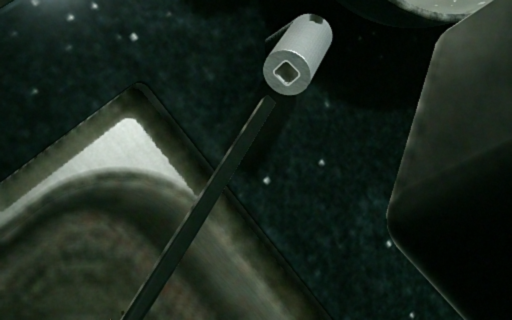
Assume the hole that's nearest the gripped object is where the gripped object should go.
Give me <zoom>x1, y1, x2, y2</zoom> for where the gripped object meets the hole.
<zoom>220, 20, 350, 150</zoom>
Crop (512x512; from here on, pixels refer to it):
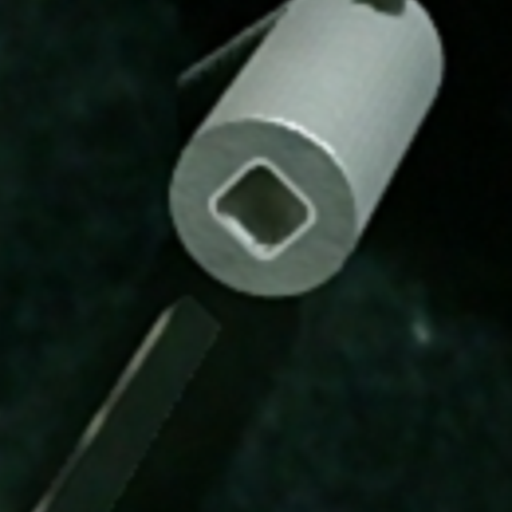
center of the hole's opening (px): (262, 209)
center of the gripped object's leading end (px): (191, 320)
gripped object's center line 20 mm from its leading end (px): (139, 404)
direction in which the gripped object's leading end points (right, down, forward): [0.30, -0.54, 0.79]
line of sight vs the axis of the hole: 30.0 degrees
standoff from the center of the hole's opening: 36 mm
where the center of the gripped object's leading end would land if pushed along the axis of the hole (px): (275, 188)
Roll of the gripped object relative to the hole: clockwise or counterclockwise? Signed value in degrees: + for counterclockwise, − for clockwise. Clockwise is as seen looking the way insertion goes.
-0.8
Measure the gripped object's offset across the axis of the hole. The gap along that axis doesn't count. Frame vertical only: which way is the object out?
Toward the top
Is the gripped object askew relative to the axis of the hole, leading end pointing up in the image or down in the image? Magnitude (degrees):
0.7 degrees down
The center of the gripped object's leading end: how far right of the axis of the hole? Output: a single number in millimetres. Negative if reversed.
+2
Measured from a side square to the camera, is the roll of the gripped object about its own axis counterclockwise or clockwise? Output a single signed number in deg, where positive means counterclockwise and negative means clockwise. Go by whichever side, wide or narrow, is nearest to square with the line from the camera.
-14.8
